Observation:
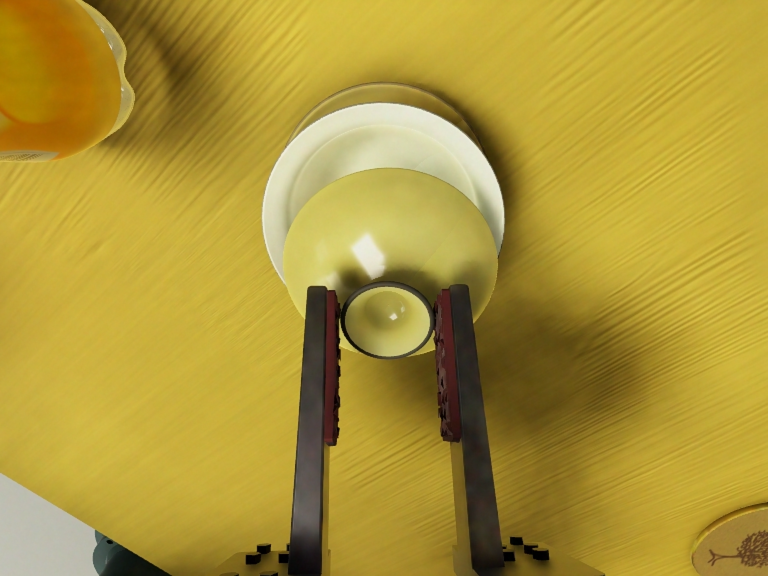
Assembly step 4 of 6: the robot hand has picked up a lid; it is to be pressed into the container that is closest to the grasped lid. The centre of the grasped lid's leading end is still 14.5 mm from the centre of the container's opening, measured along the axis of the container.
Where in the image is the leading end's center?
(389, 272)

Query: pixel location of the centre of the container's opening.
(382, 232)

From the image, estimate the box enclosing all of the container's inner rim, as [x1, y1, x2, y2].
[267, 107, 499, 330]

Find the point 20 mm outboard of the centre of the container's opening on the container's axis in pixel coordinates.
(379, 253)

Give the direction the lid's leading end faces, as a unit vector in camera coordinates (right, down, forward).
[0.03, -0.51, 0.86]

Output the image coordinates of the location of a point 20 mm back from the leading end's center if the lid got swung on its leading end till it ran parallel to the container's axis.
(387, 299)

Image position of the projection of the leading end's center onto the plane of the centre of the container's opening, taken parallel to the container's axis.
(390, 256)

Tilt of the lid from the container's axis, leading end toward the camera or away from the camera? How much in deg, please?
3° toward

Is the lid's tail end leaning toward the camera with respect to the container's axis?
no

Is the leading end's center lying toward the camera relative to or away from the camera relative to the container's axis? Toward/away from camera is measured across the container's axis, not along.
away

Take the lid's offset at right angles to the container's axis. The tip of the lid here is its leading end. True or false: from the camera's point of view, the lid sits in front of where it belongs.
False

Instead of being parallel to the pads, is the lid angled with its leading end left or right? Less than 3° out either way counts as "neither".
right
